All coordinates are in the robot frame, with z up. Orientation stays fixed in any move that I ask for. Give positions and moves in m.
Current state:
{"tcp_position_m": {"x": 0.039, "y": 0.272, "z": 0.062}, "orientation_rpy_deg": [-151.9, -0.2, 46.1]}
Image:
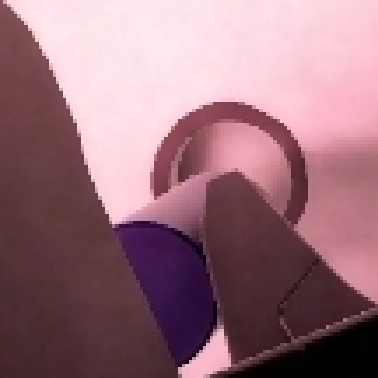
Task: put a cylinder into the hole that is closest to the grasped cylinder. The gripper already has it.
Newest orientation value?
[-151.9, -0.2, 46.1]
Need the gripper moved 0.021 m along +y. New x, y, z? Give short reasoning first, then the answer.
Now at {"x": 0.039, "y": 0.272, "z": 0.062}
Move by {"x": 0.000, "y": 0.021, "z": 0.000}
x: 0.039 + 0.000 = 0.039
y: 0.272 + 0.021 = 0.293
z: 0.062 + 0.000 = 0.062
So: {"x": 0.039, "y": 0.293, "z": 0.062}
